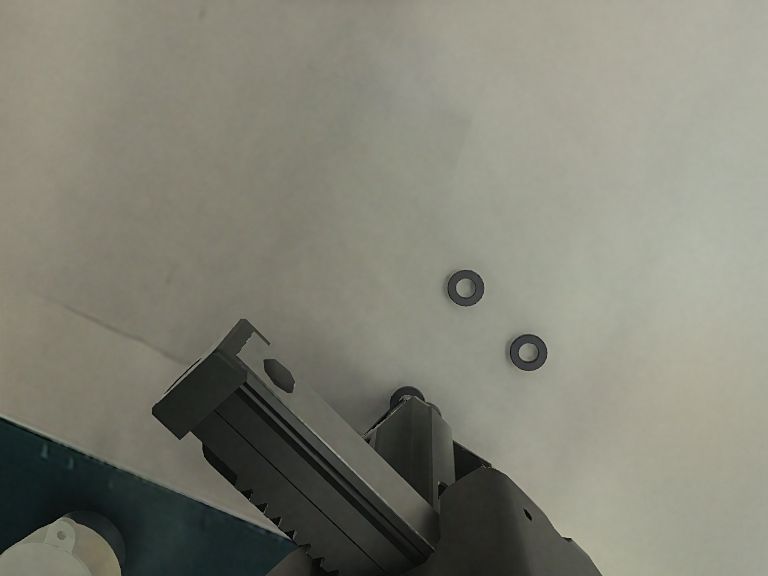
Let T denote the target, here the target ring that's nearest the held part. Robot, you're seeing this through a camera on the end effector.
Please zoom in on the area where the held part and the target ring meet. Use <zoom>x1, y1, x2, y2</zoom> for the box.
<zoom>340, 360, 470, 490</zoom>
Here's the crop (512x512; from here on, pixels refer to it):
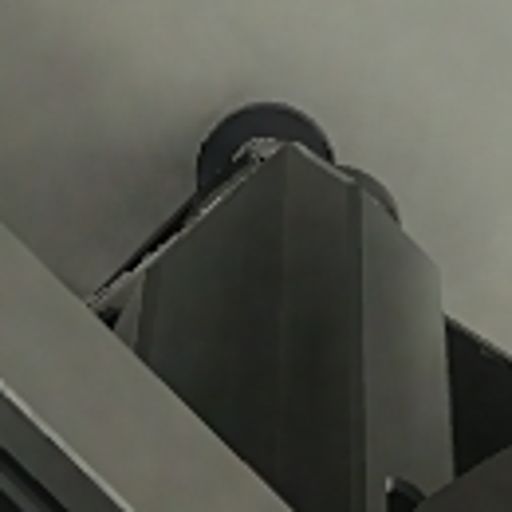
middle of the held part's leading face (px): (331, 226)
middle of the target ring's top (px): (265, 177)
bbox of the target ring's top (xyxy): [195, 108, 335, 245]
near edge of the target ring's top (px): (285, 110)
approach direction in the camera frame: [0.13, -0.09, 0.99]
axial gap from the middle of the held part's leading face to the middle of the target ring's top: 1.2 mm
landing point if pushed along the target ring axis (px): (332, 221)
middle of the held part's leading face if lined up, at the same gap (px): (263, 182)

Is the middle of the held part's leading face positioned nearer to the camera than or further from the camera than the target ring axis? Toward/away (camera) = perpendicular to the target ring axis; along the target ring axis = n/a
further

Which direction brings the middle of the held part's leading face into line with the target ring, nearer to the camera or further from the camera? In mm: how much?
1.5 mm nearer

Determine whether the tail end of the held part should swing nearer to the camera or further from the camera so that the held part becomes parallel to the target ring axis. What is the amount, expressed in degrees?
11 degrees nearer
